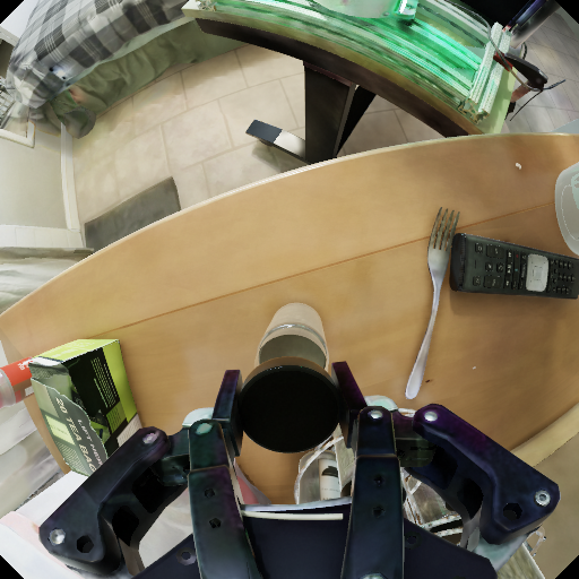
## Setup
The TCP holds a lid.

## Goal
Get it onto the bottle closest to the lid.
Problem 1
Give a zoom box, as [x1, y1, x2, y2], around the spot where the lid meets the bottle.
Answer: [210, 320, 400, 510]
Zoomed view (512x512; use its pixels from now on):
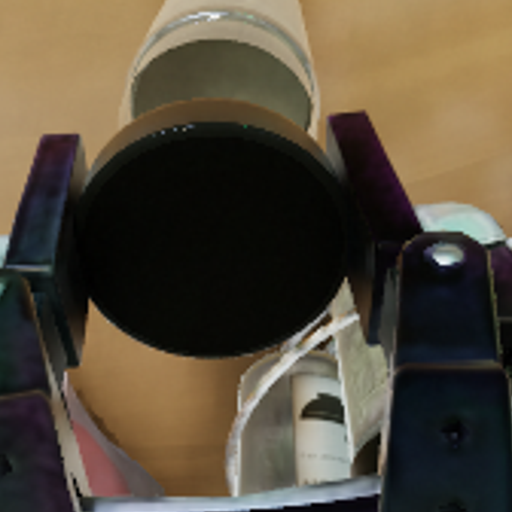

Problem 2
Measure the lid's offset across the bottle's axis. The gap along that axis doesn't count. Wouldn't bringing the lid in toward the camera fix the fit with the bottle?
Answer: Yes

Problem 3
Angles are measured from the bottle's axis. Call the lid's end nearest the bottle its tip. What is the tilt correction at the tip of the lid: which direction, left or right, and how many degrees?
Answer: Right, 4°

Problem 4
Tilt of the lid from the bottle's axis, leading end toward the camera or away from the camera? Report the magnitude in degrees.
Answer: Away, 3°

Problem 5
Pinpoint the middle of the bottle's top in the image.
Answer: (220, 111)

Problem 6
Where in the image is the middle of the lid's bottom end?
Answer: (211, 218)

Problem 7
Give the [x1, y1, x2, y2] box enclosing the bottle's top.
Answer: [134, 28, 306, 187]

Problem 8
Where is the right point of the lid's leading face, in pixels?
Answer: (340, 227)

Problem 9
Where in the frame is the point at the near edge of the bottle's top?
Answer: (230, 28)

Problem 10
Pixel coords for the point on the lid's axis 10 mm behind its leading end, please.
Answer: (212, 247)

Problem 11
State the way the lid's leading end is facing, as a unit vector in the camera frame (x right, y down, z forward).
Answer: [-0.02, -0.08, 1.00]

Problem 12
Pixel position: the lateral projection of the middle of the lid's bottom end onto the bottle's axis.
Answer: (209, 185)

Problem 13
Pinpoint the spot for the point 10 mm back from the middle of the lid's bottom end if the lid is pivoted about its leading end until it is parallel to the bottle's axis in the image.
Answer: (207, 248)

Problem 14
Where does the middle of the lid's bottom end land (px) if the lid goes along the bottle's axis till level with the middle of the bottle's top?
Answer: (221, 140)
